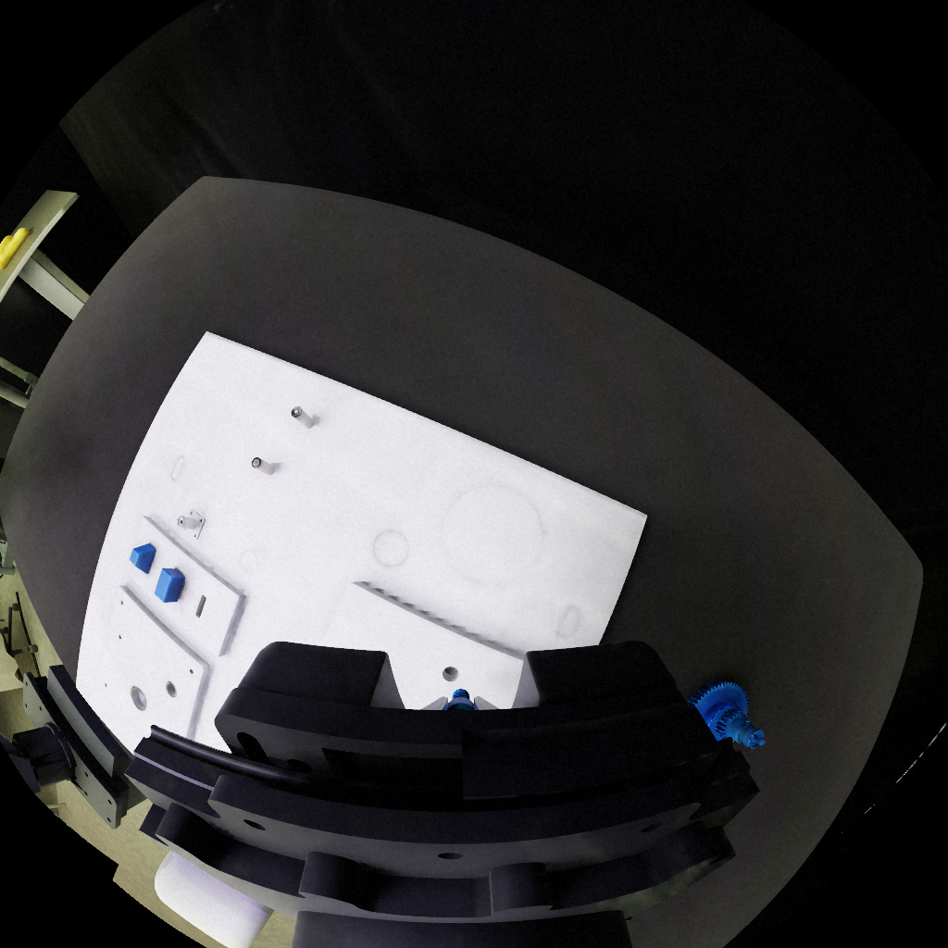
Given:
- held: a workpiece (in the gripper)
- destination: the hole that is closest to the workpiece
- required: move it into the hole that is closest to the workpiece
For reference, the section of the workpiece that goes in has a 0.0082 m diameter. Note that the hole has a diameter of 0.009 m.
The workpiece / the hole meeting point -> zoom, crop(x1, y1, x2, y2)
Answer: crop(420, 650, 520, 750)
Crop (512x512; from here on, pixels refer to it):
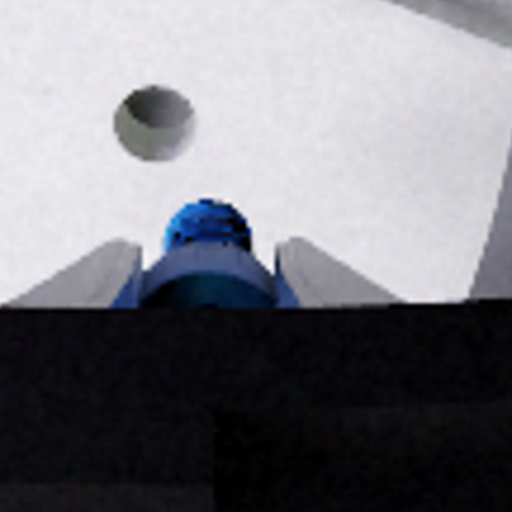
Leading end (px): [208, 237]
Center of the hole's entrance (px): [156, 125]
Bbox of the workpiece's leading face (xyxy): [163, 197, 253, 277]
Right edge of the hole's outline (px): [197, 129]
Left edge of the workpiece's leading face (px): [163, 233]
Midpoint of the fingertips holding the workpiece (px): [201, 278]
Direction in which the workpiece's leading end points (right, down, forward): [-0.03, 0.27, 0.96]
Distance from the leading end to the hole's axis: 0.0064 m
